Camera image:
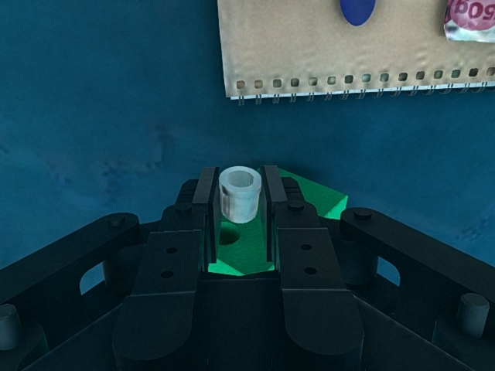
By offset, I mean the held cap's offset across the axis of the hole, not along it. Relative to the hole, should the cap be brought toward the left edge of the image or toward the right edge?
It should be brought toward the left edge.

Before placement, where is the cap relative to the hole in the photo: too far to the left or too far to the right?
It's too far to the right.

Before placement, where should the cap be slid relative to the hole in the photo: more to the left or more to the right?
It should be slid more to the left.

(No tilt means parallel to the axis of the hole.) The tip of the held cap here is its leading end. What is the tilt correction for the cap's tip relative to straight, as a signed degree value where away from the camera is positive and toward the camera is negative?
-6°

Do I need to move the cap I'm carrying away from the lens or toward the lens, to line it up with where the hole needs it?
I need to move it away from the lens.
